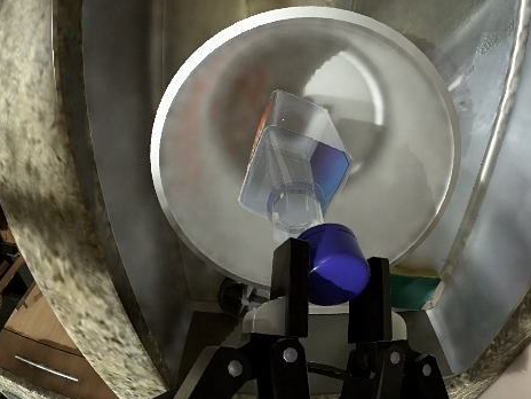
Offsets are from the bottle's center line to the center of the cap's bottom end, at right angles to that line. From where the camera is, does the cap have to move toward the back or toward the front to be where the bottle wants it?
front

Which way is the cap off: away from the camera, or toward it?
away

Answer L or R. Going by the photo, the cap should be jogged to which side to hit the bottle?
L

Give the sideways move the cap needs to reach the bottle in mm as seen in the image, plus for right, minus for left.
-11.3 mm

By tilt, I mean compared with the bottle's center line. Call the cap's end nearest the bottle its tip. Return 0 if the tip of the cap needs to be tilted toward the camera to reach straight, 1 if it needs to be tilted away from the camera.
1

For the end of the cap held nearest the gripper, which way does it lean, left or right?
right
